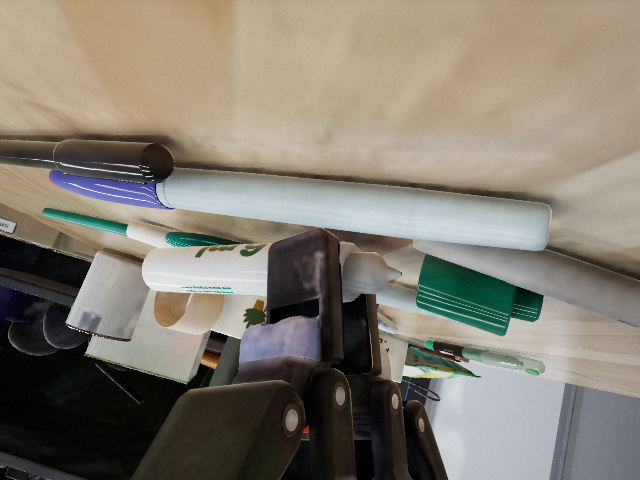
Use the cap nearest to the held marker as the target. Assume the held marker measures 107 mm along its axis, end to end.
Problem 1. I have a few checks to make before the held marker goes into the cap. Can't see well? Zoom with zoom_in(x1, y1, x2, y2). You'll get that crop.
zoom_in(290, 220, 430, 360)
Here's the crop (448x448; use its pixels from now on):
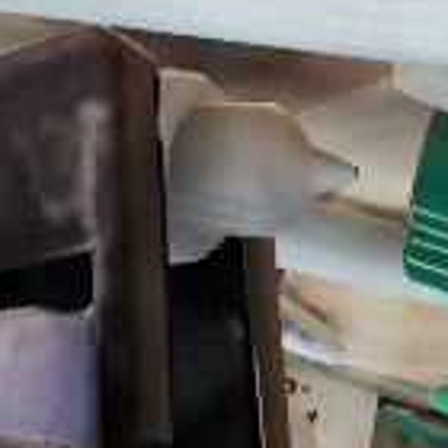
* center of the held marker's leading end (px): (356,172)
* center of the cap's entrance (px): (427,186)
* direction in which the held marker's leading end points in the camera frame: [0.82, -0.03, -0.57]
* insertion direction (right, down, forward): [0.91, 0.18, -0.37]
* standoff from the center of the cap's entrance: 6 mm
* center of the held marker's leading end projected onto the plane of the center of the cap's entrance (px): (427,187)
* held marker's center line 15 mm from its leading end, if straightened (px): (191,137)
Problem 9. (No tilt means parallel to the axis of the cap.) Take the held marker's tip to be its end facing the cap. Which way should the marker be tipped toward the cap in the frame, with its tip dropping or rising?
dropping
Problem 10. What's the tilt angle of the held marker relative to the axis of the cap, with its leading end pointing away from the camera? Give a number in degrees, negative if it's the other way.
-14
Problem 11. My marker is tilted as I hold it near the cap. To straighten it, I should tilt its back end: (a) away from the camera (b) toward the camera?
b
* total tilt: 17°
